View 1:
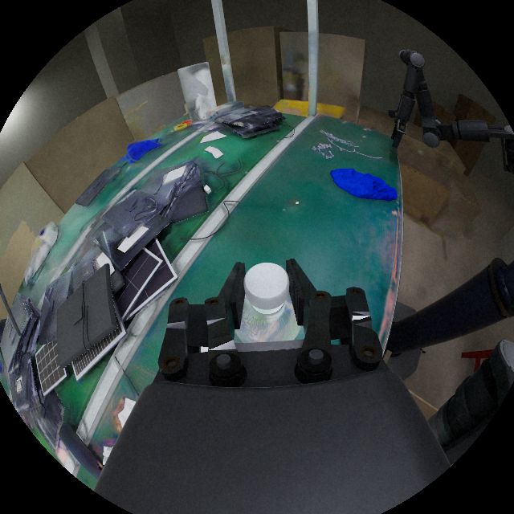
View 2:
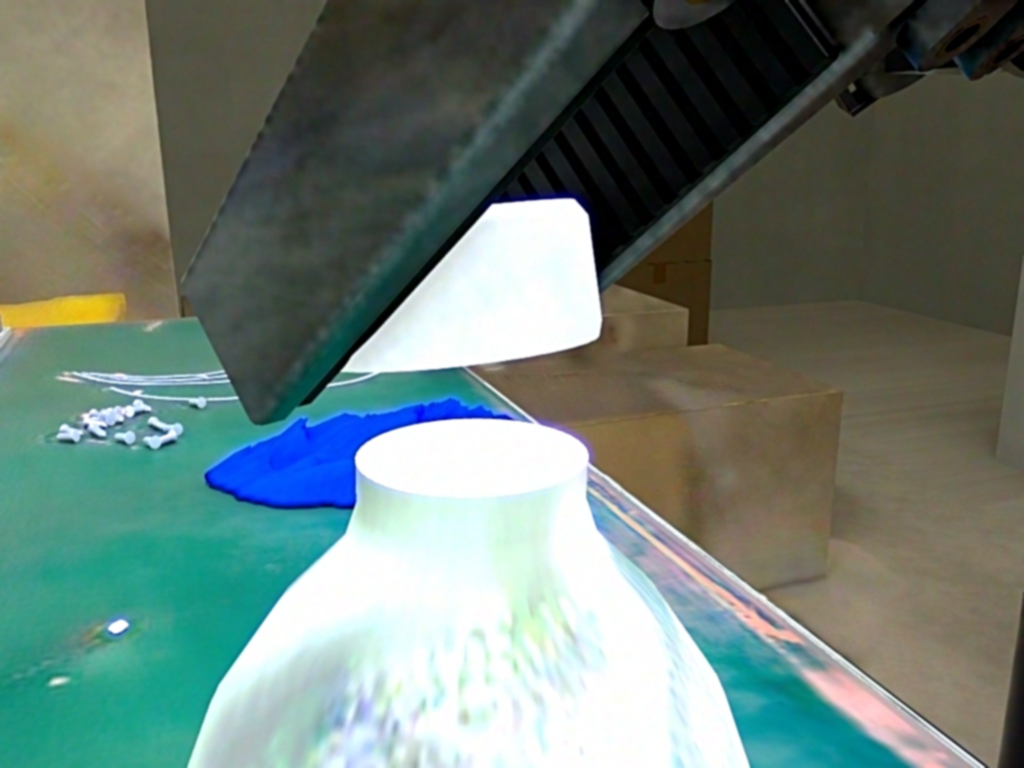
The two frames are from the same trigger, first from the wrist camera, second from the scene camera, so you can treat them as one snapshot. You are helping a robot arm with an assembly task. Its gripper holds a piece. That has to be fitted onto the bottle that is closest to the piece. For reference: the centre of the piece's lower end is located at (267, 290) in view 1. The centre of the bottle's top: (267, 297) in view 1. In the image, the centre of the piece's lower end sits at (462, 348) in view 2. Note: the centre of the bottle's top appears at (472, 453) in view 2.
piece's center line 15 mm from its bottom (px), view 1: (266, 280)
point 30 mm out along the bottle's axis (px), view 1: (266, 284)
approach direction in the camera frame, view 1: [0.08, 0.51, 0.86]
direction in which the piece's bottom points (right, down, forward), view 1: [0.07, 0.63, 0.77]
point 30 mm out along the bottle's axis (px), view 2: (469, 220)
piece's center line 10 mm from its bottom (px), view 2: (453, 270)
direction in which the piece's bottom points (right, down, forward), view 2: [0.11, 0.98, 0.15]
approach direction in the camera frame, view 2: [0.00, 0.97, 0.26]
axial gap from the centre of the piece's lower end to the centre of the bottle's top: 13.7 mm
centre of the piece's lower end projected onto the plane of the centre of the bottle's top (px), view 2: (463, 450)
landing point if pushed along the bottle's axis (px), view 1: (267, 296)

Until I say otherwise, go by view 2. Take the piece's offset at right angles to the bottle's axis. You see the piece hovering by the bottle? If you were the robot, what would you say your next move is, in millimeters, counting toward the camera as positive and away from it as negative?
+1.3 mm

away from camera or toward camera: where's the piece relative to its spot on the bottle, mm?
away from camera, 1.3 mm

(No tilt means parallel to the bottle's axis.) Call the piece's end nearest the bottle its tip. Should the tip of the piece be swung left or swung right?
It should be swung left.

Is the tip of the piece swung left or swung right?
It's swung right.

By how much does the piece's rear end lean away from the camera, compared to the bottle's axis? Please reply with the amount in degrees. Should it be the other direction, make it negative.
7

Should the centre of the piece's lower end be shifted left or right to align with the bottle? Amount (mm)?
right, 1.1 mm

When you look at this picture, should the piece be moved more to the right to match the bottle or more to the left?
right

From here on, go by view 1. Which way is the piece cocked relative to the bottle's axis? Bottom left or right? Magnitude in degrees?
left, 1 degree
